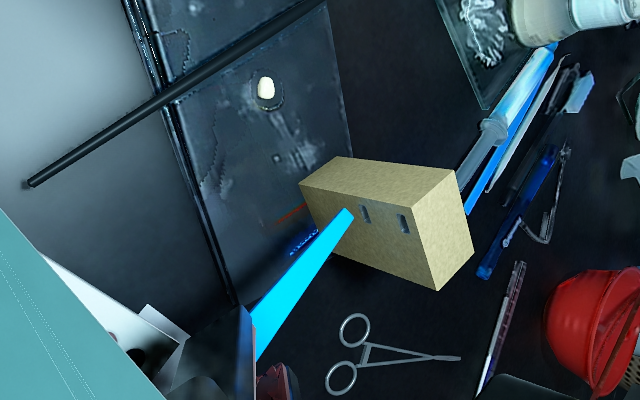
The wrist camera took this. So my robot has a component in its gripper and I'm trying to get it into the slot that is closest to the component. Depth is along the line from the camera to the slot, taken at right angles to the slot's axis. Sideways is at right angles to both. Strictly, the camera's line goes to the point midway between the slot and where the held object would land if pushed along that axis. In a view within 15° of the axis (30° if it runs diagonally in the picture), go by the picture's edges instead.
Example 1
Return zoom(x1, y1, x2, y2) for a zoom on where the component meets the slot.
zoom(270, 130, 400, 260)
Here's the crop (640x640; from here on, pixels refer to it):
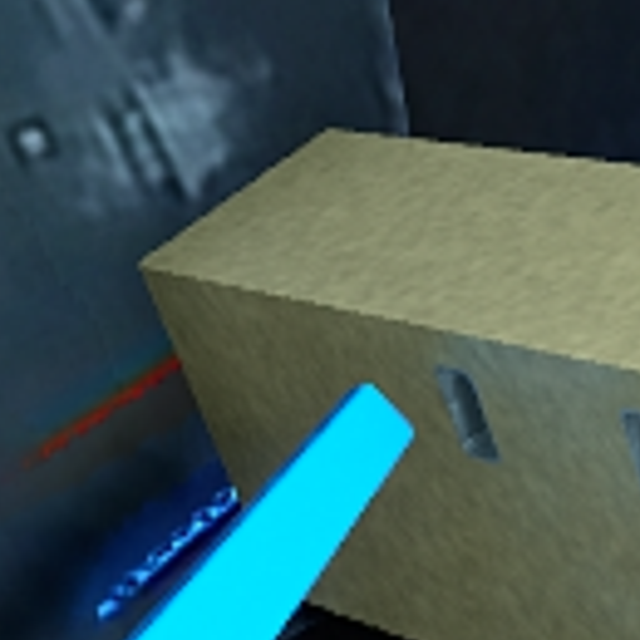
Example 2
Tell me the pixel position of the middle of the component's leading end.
[385, 407]
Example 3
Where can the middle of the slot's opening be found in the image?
[467, 415]
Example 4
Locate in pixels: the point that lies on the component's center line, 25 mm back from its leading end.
[234, 601]
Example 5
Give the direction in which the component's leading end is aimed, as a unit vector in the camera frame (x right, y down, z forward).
[0.47, -0.53, 0.70]
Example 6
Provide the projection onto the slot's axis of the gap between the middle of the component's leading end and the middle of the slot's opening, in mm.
6.4 mm
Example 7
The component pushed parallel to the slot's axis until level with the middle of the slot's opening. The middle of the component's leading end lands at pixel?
[440, 363]
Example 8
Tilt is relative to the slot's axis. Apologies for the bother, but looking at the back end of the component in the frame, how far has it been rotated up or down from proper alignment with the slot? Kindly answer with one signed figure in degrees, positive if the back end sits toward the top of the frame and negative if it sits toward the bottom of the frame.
-9°
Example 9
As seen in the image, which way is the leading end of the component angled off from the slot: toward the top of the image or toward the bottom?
top
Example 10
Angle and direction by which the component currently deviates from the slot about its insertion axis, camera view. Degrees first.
17° counterclockwise
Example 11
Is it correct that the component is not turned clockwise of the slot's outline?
Yes
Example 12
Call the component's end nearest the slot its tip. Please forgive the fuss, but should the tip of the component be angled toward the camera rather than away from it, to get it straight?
Yes
